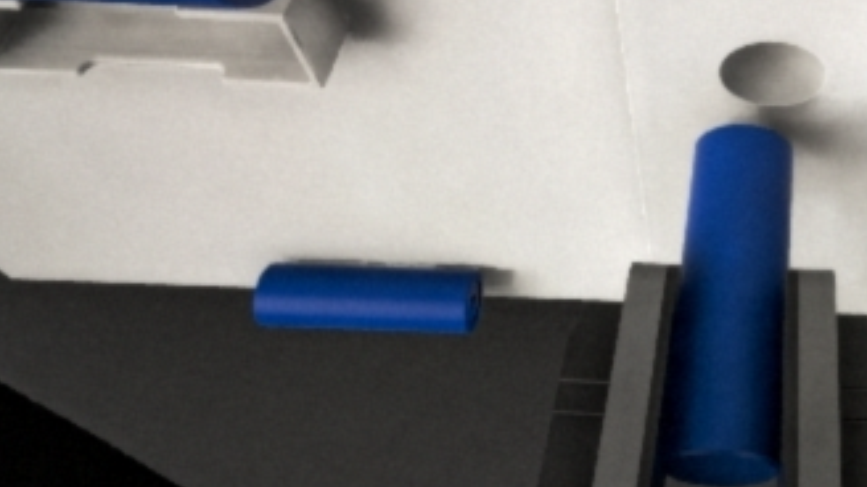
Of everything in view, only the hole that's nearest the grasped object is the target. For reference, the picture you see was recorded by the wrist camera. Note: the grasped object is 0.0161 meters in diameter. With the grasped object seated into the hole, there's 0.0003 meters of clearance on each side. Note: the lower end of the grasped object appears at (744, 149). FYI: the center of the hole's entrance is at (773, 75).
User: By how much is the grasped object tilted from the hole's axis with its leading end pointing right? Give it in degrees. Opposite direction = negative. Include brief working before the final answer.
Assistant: Leading end at (744, 149)
30 mm back along its center line: (730, 328)
If it were straight, that would be at (733, 328)
The difference has a component of 2.7 px left
At about 7.03 px/mm, that's 2.7 / 7.03 = 0.4 mm
Its rear end leans asin(0.4 / 30) = 1° that way, so its leading end points right
Answer: 1
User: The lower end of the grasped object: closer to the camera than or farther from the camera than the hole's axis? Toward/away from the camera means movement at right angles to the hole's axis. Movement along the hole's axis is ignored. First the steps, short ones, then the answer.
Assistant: Leading end at (744, 149), hole at (773, 75)
Gap along the axis ≈ 7.6 mm
Pushed straight in, it lands at (746, 111)
Its miss has a component of 36.7 px farther from the camera
Scale that way ≈ 3.57 px/mm
Offset = 36.7 / 3.57 = 10.3 mm
Answer: farther
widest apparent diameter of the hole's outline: 106 px
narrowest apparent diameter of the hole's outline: 63 px
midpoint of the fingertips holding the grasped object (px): (729, 340)
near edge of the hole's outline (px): (775, 42)
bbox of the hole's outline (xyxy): [720, 42, 825, 105]
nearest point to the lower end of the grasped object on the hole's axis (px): (771, 115)
